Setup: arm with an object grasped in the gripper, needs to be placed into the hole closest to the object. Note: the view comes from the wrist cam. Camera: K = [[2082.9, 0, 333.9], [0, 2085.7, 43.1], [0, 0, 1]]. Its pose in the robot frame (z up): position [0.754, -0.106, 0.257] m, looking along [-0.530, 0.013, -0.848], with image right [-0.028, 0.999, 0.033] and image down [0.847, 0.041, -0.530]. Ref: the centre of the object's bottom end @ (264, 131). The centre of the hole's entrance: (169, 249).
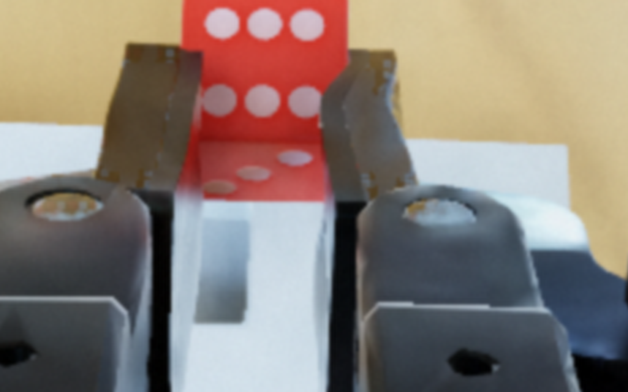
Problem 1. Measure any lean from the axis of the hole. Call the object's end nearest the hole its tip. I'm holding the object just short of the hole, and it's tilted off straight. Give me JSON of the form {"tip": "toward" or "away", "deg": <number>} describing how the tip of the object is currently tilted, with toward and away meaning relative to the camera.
{"tip": "away", "deg": 5}
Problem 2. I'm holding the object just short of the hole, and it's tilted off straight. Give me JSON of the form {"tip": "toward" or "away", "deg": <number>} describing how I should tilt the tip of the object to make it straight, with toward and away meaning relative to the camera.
{"tip": "toward", "deg": 5}
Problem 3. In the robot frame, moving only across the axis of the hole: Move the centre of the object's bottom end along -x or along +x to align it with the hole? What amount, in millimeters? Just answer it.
-x, 1 mm
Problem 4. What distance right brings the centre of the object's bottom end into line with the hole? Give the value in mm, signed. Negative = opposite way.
-10
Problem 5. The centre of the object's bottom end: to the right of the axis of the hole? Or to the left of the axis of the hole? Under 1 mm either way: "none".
Right
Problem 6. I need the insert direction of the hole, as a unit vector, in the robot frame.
[0.00, 0.00, -1.00]
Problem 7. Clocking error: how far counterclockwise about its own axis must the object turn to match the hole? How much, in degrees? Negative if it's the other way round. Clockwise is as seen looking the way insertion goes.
-1
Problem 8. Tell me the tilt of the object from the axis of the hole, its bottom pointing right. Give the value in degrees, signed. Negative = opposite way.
+1
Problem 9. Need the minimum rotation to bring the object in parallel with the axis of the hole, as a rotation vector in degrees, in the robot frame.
[0, -6, 0]
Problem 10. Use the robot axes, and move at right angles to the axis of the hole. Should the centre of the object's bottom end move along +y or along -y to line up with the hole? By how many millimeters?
-y, 10 mm
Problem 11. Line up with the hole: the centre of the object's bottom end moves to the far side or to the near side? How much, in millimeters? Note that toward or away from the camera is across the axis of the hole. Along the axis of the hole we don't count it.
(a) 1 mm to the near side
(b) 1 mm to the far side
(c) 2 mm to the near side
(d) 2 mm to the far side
d
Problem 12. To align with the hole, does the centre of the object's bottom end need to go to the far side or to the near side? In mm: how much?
Far side, 2 mm
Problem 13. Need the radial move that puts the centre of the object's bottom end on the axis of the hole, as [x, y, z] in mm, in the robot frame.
[-0.7, -9.9, 0.0]
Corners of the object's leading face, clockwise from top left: (189, 58), (344, 61), (342, 206), (182, 203)
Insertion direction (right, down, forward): [-0.03, 0.53, 0.85]
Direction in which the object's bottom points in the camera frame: [-0.02, 0.45, 0.89]
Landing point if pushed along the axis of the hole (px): (263, 258)
